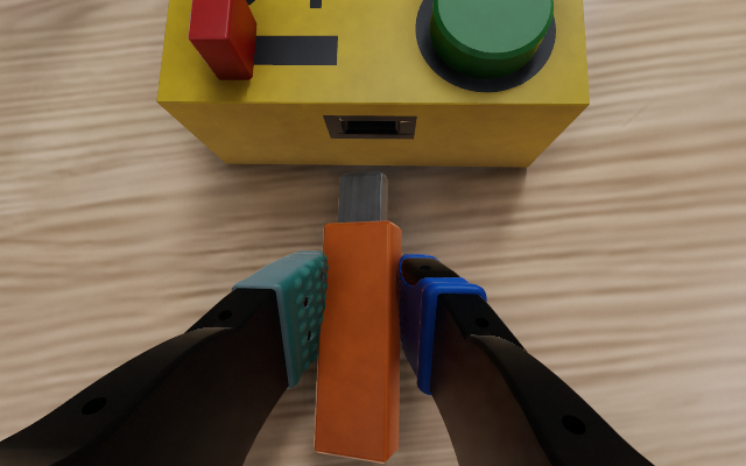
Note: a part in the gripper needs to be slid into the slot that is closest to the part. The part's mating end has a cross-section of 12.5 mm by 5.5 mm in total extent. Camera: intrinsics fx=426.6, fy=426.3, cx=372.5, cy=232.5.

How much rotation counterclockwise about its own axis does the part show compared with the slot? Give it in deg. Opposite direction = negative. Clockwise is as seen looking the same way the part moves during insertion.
+18.6
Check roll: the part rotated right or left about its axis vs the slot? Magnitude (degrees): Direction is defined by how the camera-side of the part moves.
Left, 18.6°
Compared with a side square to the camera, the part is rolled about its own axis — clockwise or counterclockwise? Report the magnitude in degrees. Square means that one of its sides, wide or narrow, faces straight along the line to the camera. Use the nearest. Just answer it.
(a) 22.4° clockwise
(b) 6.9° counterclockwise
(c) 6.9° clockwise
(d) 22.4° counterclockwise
d
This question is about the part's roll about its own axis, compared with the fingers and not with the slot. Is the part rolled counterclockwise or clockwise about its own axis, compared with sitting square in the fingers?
Counterclockwise
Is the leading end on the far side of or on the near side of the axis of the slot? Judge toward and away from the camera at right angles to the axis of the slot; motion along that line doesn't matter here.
Far side
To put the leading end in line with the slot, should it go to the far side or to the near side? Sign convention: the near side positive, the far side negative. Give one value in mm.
+4.1
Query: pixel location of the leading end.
(363, 174)
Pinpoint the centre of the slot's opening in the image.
(370, 127)
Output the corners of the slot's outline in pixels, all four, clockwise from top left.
(342, 121), (398, 122), (397, 133), (345, 133)
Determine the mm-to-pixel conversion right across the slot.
3.7
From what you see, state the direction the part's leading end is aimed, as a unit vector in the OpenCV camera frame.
[0.02, -0.99, 0.16]
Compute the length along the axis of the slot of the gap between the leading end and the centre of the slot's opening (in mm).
11.8 mm
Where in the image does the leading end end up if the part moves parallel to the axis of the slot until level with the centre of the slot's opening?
(365, 133)
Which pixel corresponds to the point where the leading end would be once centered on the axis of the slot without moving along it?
(369, 169)
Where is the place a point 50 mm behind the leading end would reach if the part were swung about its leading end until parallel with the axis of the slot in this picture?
(358, 362)
